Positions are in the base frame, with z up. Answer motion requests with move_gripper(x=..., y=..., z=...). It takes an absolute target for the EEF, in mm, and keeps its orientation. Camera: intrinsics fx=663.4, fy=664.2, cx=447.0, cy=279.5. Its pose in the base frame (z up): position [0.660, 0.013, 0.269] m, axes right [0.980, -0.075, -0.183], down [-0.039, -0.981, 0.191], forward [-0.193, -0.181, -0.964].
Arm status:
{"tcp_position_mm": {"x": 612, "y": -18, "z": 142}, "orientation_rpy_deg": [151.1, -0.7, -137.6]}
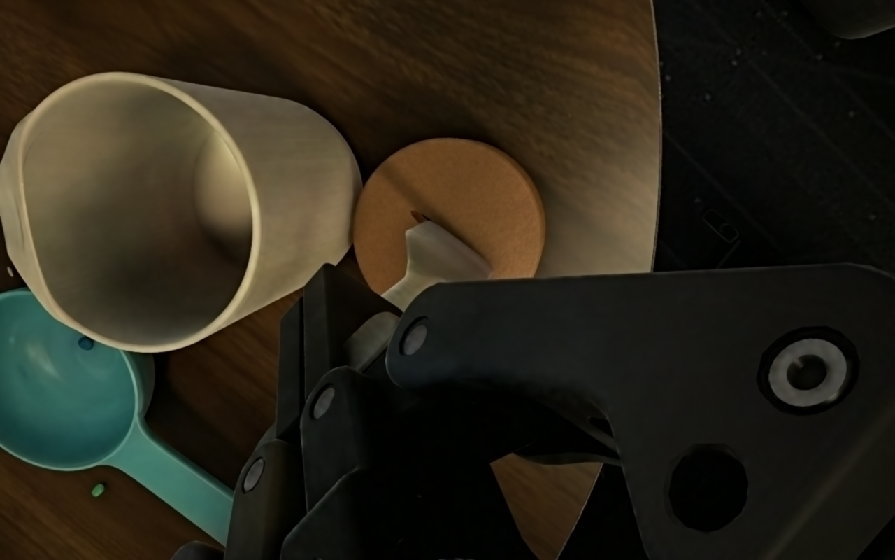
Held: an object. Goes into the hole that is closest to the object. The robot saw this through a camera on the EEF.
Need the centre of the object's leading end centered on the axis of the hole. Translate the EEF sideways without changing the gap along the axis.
move_gripper(x=606, y=-15, z=142)
